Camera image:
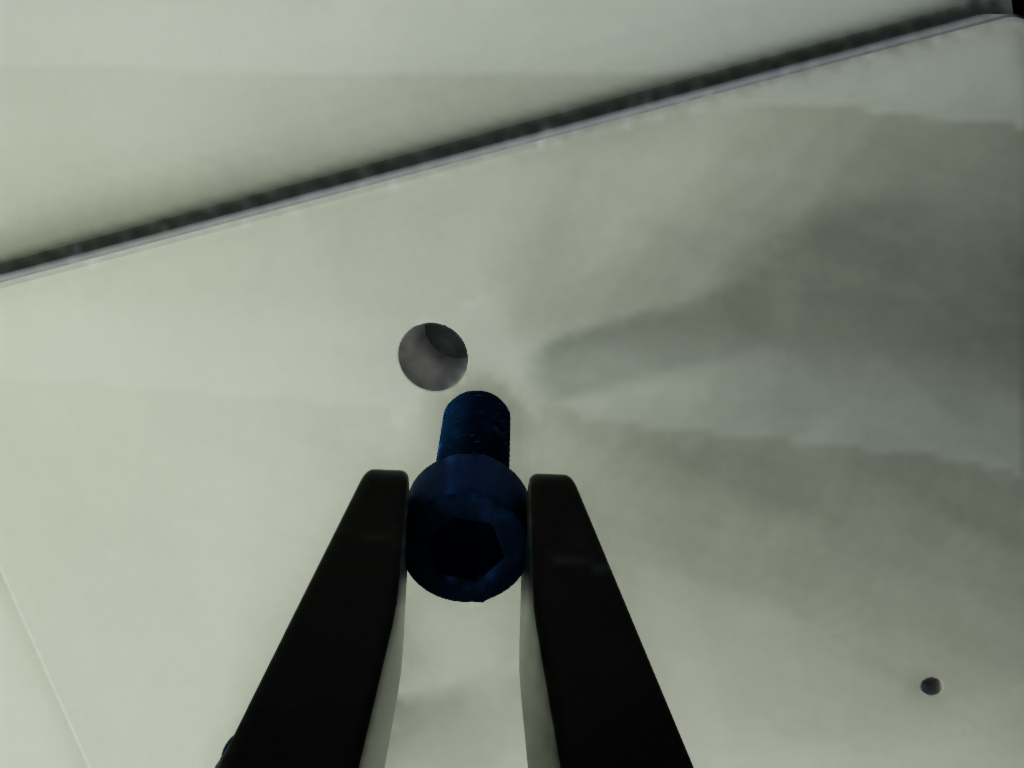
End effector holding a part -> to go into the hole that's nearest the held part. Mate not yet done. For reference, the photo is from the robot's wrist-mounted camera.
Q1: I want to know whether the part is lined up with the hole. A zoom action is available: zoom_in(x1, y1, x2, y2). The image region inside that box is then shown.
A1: zoom_in(330, 270, 640, 580)
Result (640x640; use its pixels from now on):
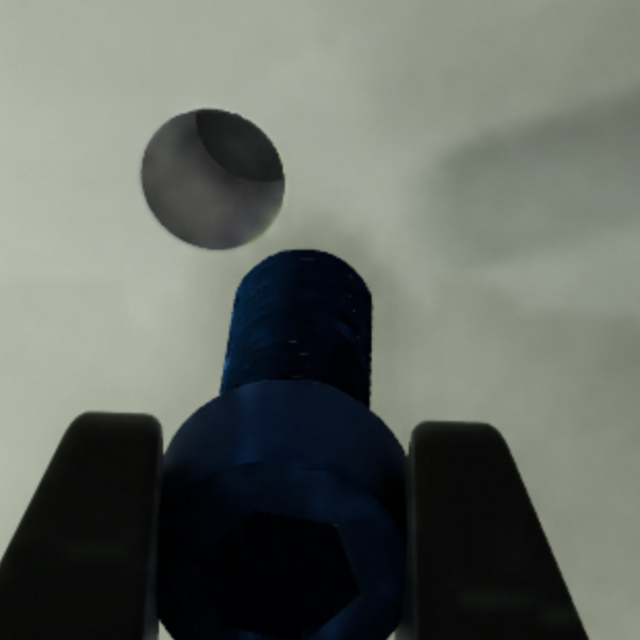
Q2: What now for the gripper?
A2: Tilt the part's rear end 8.6 degrees left and 5.3 degrees toward the top of the picture, pivoting on its leading end. Move the part 7.6 mm left and 4.4 mm toward the top of the picture. Then push it straight in.
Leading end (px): (303,308)
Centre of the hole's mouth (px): (212,180)
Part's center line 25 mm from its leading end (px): (281,538)
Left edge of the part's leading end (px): (233,308)
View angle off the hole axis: 22.1 degrees
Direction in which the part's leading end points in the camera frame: [0.01, -0.41, 0.91]
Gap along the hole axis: 9.6 mm
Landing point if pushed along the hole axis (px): (332,253)
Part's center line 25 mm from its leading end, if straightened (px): (202,493)
